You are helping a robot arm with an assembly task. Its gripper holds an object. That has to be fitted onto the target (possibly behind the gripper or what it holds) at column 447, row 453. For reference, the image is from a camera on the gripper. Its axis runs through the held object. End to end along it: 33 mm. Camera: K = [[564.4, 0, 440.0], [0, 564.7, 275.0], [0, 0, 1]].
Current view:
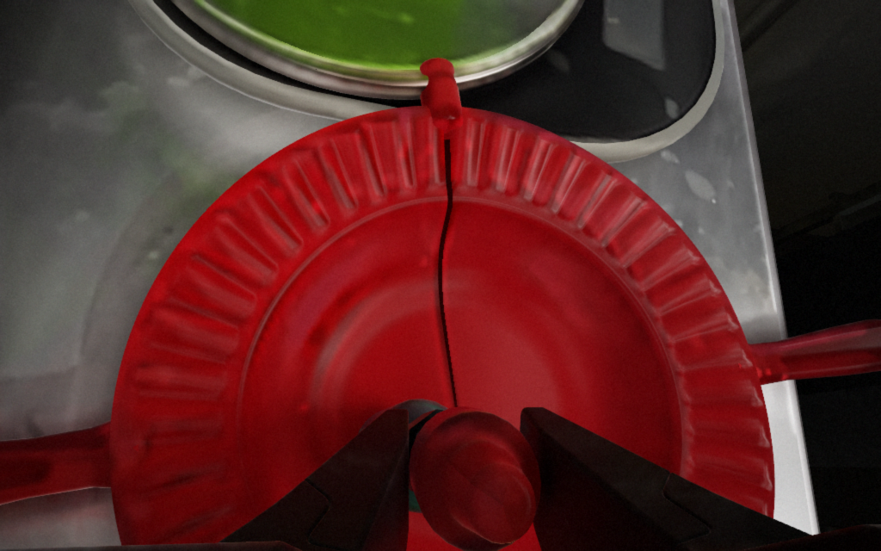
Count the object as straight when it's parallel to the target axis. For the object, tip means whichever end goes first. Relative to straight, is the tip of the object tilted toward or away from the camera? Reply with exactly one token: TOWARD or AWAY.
AWAY
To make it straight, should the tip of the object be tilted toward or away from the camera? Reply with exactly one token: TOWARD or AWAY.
TOWARD
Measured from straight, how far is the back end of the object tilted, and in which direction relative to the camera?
10.0°, toward the camera
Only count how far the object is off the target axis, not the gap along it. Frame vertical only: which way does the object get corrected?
Toward the top
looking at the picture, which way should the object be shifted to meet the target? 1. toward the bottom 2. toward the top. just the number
2
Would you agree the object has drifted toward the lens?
No
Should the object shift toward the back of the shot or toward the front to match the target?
Toward the front
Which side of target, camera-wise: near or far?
Far.
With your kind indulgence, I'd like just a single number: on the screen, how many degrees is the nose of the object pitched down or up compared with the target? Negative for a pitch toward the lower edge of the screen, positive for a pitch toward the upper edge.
+7.0°
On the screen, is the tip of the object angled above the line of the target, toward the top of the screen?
Yes
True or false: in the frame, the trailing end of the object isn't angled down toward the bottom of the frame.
False
